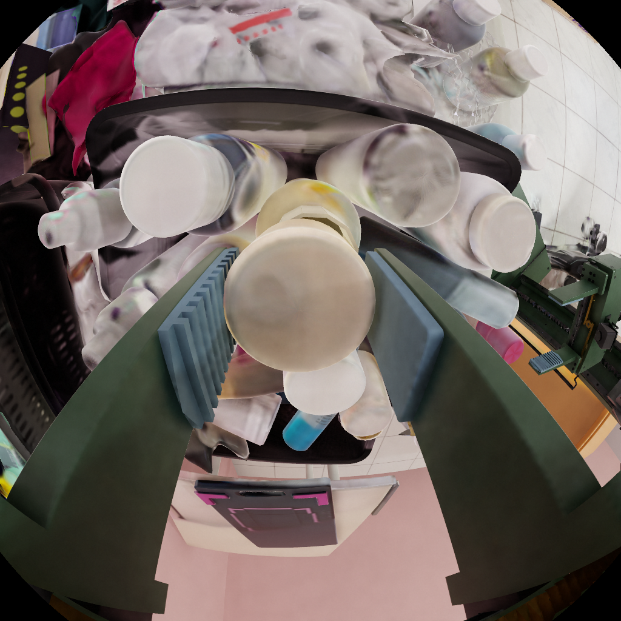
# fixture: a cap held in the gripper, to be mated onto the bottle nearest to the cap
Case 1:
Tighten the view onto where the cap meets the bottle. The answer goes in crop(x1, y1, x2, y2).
crop(220, 190, 410, 380)
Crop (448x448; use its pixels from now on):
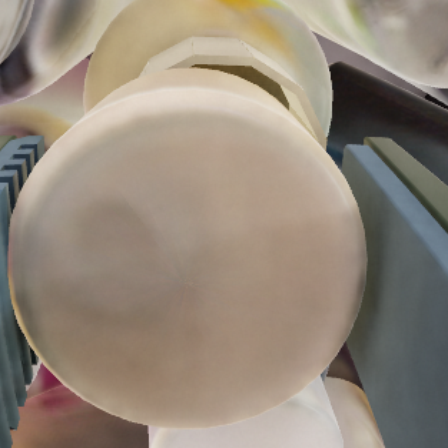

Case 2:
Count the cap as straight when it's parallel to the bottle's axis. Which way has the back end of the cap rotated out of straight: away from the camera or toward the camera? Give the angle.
Toward the camera, 5°

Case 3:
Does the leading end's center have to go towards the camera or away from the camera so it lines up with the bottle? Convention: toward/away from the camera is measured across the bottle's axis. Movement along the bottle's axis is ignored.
Towards

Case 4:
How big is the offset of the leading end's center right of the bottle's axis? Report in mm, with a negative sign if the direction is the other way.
-5

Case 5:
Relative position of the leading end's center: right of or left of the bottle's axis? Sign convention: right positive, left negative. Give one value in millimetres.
-5

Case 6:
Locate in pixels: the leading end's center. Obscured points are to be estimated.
(189, 200)

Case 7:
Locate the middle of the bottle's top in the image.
(218, 162)

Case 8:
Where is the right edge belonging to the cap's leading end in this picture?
(320, 187)

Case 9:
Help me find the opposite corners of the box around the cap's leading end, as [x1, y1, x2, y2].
[59, 68, 320, 319]

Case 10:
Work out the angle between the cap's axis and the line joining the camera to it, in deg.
15°

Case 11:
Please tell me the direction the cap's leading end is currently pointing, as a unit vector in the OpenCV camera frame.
[-0.04, -0.39, 0.92]

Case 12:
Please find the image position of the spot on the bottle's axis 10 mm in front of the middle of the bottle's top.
(222, 183)

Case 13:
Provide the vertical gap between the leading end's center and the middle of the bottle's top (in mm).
4 mm

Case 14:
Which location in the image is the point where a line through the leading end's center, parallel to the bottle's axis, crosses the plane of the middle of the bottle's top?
(189, 190)

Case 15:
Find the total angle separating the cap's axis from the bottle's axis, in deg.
5°
